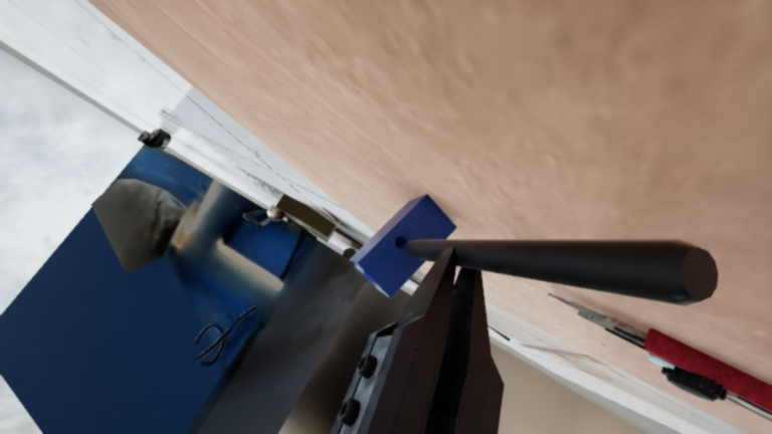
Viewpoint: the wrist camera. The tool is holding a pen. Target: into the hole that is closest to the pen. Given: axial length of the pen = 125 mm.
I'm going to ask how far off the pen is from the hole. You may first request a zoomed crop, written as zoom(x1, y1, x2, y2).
zoom(370, 200, 480, 310)
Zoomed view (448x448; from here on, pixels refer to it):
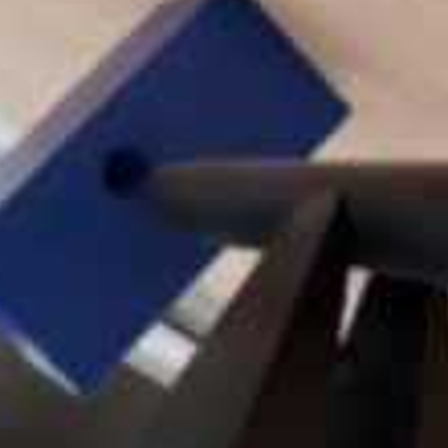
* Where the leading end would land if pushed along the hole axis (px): (118, 193)

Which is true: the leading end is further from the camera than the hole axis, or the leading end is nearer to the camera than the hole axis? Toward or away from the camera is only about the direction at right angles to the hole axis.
Nearer

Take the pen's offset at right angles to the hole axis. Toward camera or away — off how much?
1.1 mm toward the camera.
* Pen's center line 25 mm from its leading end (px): (204, 201)
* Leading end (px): (135, 195)
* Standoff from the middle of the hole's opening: 7.5 mm

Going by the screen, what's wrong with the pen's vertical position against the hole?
It's low
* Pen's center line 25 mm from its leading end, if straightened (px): (203, 200)
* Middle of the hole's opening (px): (127, 173)

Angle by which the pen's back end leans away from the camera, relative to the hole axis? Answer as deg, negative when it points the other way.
0

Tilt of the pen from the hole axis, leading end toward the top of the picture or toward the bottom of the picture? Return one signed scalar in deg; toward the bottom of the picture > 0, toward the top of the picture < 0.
0
